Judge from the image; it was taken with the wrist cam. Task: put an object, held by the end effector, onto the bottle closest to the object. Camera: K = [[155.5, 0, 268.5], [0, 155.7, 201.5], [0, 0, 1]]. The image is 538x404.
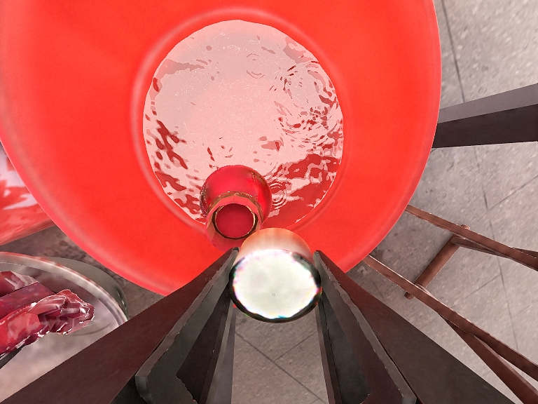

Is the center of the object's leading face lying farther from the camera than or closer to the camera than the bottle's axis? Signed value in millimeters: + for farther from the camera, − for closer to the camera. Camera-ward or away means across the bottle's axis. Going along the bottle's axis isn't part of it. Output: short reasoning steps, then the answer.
Leading end at [274, 260], bottle at [234, 228]
Gap along the axis ≈ 21.4 mm
Pushed straight on, it lands at [269, 242]
Its miss has a component of 18.8 px farther from the camera
Scale that way ≈ 1.24 px/mm
Offset = 18.8 / 1.24 = 15.2 mm
Answer: 15.2

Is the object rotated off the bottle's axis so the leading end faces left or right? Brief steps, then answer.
Leading end at [274, 260]
20 mm back along its center line: [273, 286]
If it were straight, that would be at [282, 284]
The difference has a component of 8.3 px left
At about 1.98 px/mm, that's 8.3 / 1.98 = 4.2 mm
Its rear end leans asin(4.2 / 20) = 12° that way, so its leading end points right
Answer: Right

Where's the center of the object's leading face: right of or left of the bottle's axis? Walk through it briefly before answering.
Leading end at [274, 260], bottle at [234, 228]
Gap along the axis ≈ 21.4 mm
Pushed straight on, it lands at [269, 242]
Its miss has a component of 33.5 px right
Scale that way ≈ 1.38 px/mm
Offset = 33.5 / 1.38 = 24.3 mm
Answer: Right

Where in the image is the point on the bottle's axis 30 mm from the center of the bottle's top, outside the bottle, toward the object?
[230, 252]

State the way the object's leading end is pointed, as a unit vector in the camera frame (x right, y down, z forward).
[0.06, -0.30, 0.95]

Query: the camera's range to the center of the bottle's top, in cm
11.5 cm

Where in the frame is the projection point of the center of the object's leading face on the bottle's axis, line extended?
[231, 243]
